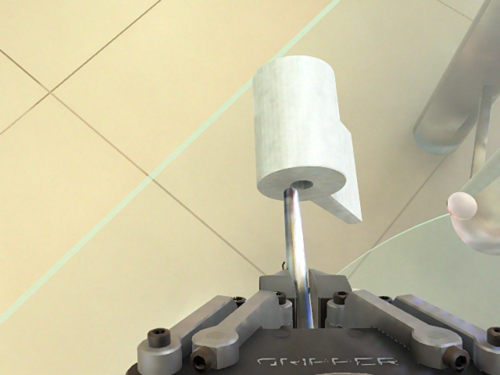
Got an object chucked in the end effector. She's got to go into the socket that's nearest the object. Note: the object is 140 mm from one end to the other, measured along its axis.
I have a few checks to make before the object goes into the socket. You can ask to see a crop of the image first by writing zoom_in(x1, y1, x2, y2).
zoom_in(230, 150, 340, 260)
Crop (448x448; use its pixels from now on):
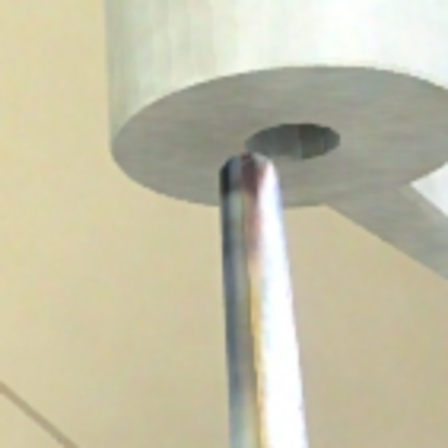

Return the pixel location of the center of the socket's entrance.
(292, 142)

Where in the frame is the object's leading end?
(246, 158)

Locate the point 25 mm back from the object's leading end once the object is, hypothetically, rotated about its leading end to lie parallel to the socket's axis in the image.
(261, 363)

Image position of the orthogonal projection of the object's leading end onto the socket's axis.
(295, 185)

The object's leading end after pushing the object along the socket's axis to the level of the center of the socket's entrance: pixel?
(243, 115)

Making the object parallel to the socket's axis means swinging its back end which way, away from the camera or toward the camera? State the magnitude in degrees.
0°

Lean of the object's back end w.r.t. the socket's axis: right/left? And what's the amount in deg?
0°

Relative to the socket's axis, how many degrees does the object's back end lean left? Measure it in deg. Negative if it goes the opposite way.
0

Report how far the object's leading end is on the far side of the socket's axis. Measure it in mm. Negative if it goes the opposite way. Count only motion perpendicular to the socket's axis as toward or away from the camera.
-9.4
